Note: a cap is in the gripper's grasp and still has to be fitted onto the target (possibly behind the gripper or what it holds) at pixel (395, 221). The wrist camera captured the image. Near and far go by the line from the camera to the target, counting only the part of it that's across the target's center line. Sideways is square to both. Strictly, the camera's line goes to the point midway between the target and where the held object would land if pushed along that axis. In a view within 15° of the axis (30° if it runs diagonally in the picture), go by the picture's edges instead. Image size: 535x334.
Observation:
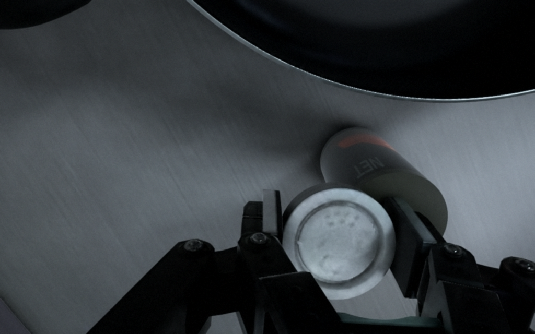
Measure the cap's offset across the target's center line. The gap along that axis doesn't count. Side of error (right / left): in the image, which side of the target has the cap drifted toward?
Left

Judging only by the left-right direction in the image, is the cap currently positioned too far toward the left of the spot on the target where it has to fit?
Yes

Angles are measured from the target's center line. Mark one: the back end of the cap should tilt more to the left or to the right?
left

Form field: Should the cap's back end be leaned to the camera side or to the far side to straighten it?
The back end should be leaned 6° to the far side.

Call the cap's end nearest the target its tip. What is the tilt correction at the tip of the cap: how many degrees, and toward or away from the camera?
6° toward the camera

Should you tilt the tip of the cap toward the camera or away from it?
toward
